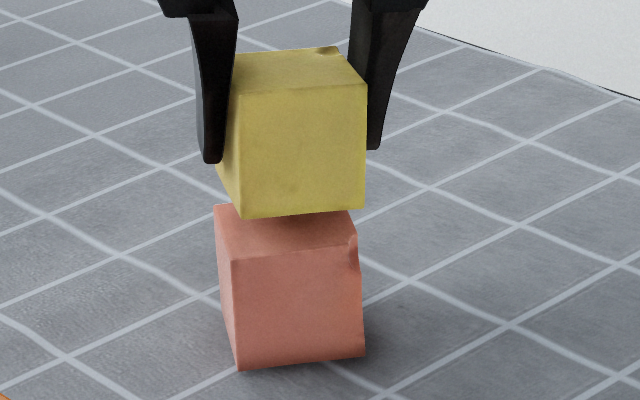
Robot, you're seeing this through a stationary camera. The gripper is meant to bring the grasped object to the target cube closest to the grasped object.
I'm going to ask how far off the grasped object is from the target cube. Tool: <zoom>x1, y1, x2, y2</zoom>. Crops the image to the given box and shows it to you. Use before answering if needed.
<zoom>90, 0, 400, 310</zoom>
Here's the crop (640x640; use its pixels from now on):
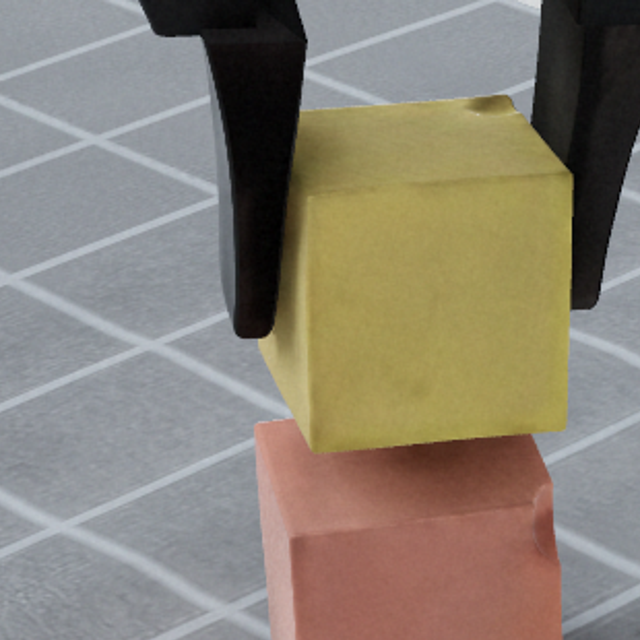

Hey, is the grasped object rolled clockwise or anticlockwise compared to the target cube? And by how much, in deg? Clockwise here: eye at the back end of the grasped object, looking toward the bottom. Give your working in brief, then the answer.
Across its bottom, its midline runs from [282, 400] to [535, 381]
Matched to the target cube, that would run from [281, 397] to [537, 384]
So it's rolled about 4° anticlockwise
Answer: 4° anticlockwise

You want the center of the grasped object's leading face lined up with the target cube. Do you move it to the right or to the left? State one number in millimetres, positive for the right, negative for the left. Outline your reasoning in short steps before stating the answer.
Bottom at [410, 390], target cube at [404, 457]
Gap along the axis ≈ 8.0 mm
Pushed straight on, it lands at [413, 445]
Its miss has a component of 10.1 px to the right
Scale that way ≈ 7.63 px/mm
Offset = 10.1 / 7.63 = 1.3 mm
Answer: -1.3

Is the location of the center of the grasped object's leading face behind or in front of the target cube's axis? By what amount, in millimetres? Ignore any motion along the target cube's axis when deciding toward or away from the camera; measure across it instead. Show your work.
Bottom at [410, 390], target cube at [404, 457]
Gap along the axis ≈ 8.0 mm
Pushed straight on, it lands at [413, 445]
Its miss has a component of 11.8 px away from the viewer
Scale that way ≈ 3.44 px/mm
Offset = 11.8 / 3.44 = 3.4 mm
Answer: 3.4 mm behind

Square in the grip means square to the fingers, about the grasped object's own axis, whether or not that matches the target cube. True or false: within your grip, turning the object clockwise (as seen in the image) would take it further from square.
False

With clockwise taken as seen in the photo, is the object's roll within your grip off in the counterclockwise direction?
Yes

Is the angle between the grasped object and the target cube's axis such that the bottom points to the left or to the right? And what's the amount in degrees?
5° left

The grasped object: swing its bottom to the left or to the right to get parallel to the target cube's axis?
Right

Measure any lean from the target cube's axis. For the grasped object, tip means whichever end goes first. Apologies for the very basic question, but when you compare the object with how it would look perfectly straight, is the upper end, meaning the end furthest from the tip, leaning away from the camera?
Yes

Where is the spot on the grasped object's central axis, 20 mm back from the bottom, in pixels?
[413, 248]

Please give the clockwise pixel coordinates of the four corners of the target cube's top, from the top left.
[251, 417], [511, 384], [565, 500], [288, 536]

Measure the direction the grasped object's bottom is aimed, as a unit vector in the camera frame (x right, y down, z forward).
[-0.03, 0.91, 0.40]

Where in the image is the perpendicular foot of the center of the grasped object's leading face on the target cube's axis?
[400, 403]
